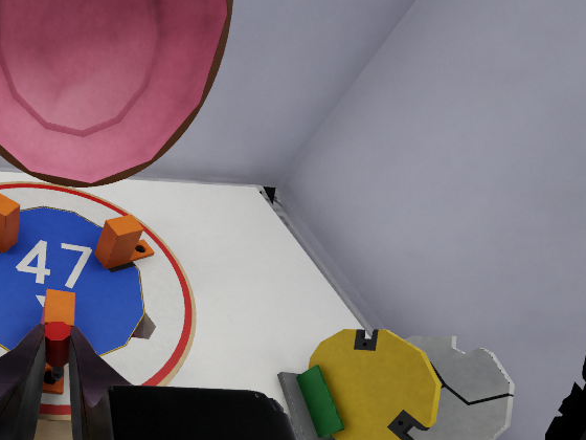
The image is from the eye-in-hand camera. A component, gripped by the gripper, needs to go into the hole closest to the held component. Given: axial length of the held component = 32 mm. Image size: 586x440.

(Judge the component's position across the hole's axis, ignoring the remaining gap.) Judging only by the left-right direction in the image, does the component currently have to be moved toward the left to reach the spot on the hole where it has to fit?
Yes

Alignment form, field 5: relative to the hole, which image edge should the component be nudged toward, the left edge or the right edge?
Left edge

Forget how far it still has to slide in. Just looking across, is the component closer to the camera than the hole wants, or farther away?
closer

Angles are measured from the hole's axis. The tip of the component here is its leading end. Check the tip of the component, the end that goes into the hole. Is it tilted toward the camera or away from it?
Toward the camera

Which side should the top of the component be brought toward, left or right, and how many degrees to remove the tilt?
Right, 13°

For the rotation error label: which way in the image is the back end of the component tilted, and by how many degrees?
Left, 13°

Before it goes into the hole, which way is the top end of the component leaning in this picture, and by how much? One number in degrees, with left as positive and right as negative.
13°
